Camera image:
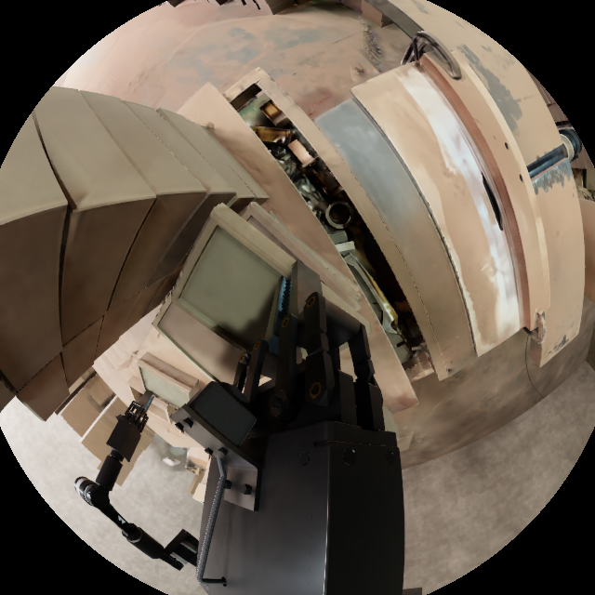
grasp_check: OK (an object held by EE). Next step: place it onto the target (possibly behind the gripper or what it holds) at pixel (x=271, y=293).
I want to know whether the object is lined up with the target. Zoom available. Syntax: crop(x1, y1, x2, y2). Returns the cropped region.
crop(160, 160, 450, 450)
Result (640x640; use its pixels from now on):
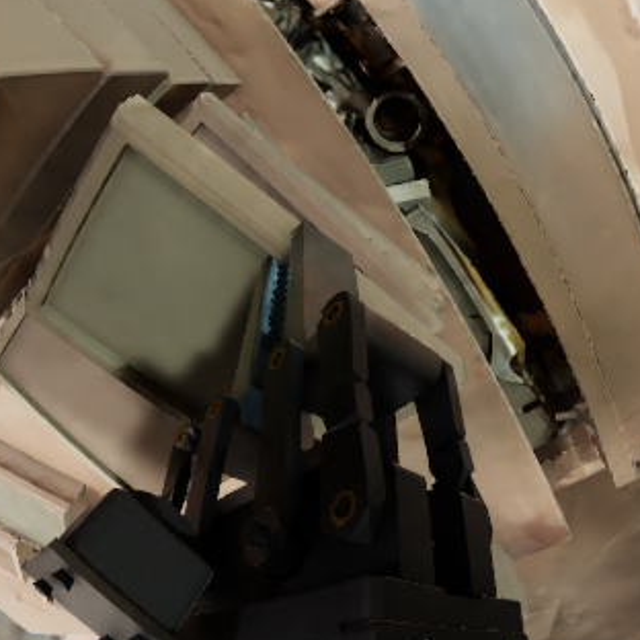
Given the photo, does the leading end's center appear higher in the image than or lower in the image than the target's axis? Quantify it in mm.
4.3 mm higher
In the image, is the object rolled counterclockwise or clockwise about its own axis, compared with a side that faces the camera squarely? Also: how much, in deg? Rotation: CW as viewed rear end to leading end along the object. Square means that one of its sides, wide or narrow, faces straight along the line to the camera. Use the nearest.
16.0° clockwise
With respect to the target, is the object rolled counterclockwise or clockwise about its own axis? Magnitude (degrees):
1.2° counterclockwise
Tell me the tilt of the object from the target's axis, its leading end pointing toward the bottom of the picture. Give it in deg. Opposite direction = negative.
-11.6
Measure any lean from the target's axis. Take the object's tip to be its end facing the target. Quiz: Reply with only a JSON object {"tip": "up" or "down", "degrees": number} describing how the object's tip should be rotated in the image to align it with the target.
{"tip": "down", "degrees": 11.6}
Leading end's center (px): [227, 327]
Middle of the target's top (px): [246, 293]
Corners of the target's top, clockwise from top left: [199, 96], [442, 328], [287, 445], [79, 264]
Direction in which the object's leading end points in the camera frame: [0.17, -0.60, 0.79]
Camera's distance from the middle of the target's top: 26.9 cm
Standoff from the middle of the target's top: 46.2 mm
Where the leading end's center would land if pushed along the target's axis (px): [253, 287]
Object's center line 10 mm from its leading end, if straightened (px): [220, 337]
